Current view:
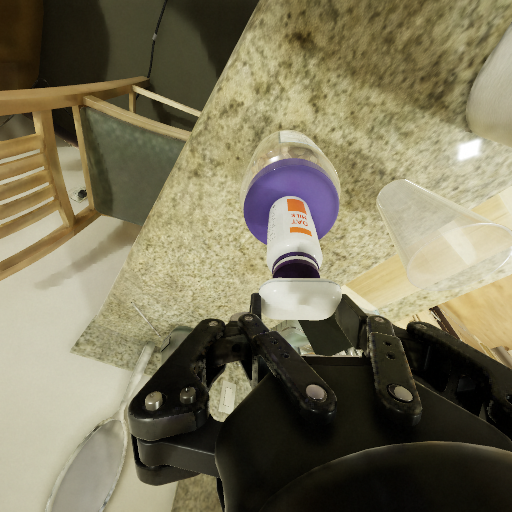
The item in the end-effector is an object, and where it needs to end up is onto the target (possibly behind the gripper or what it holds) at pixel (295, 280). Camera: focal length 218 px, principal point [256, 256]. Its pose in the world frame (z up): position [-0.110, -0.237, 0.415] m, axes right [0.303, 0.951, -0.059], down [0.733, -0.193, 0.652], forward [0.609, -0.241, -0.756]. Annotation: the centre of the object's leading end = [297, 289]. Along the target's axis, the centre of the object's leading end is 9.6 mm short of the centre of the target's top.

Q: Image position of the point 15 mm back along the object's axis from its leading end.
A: [299, 307]
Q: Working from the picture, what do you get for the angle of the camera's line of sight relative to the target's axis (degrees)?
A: 47 deg
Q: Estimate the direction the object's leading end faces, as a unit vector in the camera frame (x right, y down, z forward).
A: [0.03, -0.76, 0.65]
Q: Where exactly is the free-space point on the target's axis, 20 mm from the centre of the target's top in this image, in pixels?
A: [298, 300]
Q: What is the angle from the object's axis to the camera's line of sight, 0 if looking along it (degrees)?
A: 58 deg
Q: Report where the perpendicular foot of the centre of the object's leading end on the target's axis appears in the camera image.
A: [296, 289]
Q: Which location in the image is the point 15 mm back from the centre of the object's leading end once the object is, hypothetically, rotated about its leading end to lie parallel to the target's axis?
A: [298, 305]
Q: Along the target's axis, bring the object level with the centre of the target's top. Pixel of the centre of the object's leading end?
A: [296, 280]
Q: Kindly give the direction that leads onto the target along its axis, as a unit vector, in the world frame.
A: [0.00, 0.00, -1.00]
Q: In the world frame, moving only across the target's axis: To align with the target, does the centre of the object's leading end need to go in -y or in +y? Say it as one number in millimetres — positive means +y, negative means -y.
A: -0.2
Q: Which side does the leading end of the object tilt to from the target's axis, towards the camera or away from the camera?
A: towards
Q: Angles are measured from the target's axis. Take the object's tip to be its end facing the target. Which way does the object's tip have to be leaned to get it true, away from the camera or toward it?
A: Away
